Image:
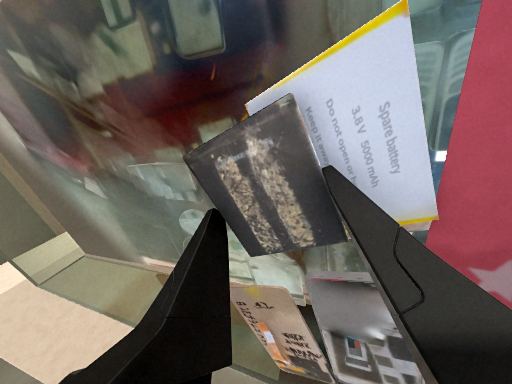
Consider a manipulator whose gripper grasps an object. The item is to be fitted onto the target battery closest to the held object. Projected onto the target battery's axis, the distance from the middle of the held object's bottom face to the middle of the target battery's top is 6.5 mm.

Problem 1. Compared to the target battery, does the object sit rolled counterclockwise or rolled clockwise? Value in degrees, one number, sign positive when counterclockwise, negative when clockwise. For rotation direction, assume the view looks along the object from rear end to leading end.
+0.5
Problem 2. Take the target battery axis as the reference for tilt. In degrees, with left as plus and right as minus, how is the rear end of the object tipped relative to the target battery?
-4.5°
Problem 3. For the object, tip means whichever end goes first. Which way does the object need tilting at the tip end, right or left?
Right
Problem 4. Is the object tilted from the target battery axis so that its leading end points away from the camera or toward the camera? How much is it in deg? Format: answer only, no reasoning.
toward, 0.9°
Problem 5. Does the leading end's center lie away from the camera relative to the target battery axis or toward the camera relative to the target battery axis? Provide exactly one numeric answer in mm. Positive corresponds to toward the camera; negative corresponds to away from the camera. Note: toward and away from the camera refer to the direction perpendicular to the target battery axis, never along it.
-24.3
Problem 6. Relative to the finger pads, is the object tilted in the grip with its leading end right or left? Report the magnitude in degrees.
Can't tell exactly from this view: somewhere between 18.0° left and 12.0° right. A closer look or another angle would help.
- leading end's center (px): [266, 195]
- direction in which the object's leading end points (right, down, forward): [0.25, -0.48, 0.84]
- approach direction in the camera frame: [0.33, -0.45, 0.83]
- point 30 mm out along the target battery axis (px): [347, 189]
